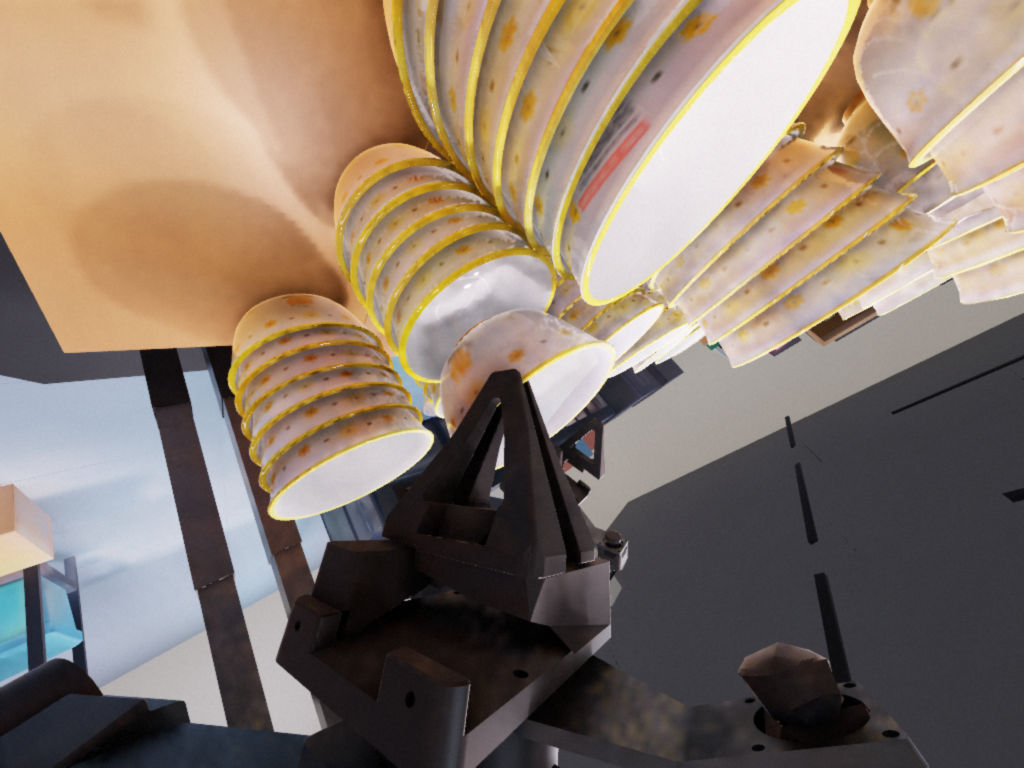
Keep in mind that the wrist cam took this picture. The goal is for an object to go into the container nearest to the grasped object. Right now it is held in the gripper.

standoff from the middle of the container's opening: 6 mm
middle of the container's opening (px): [485, 327]
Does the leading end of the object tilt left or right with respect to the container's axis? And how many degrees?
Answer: left, 3.5°
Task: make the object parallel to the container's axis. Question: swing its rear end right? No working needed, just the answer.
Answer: no
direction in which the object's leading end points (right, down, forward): [-0.56, -0.71, 0.43]
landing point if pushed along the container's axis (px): [482, 341]
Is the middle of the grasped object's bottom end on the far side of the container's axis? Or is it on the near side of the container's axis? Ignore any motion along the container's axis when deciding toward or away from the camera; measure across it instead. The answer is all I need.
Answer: far side
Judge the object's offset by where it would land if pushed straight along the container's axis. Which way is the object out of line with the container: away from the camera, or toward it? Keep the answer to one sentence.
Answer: It is out of line away from the camera.
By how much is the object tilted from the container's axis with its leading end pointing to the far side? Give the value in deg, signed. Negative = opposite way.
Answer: 8.1
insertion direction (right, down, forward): [-0.54, -0.78, 0.30]
